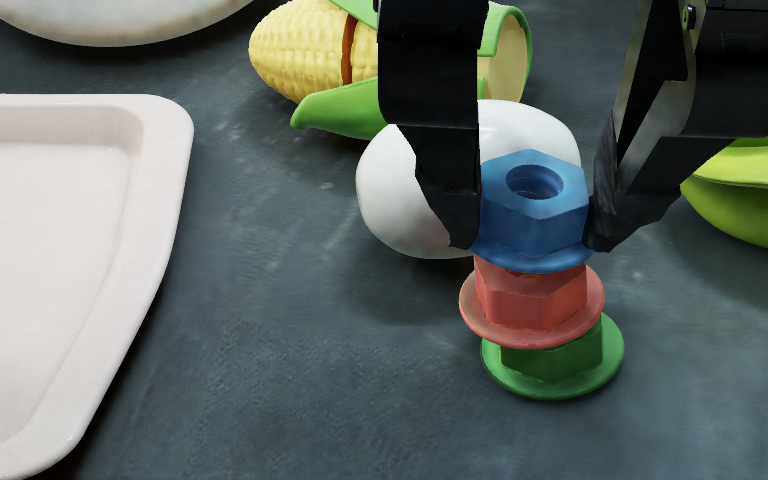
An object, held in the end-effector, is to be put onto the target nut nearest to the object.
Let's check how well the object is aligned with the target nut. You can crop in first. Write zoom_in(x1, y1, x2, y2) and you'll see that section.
zoom_in(410, 130, 640, 360)
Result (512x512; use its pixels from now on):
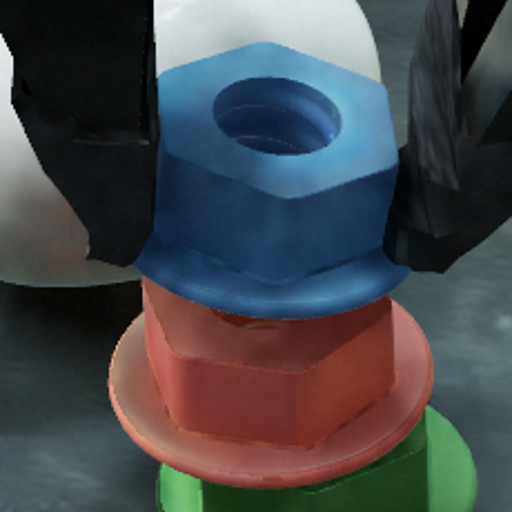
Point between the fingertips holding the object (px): (264, 227)
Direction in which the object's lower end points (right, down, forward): [-0.08, 0.78, 0.62]
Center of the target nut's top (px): (267, 288)
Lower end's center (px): (261, 217)
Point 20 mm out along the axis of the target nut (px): (258, 137)
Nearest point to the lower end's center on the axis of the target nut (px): (263, 227)

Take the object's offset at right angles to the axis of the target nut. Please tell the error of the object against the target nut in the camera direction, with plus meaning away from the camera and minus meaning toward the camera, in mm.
+2 mm

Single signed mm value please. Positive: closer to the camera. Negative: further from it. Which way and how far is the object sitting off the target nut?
-2
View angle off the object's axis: 52.3°

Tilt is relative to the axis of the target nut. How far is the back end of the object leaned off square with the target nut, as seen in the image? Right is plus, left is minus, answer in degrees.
9.7°

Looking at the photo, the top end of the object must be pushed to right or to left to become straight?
left
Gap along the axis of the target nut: 8 mm
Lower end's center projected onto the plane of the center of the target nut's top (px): (264, 278)
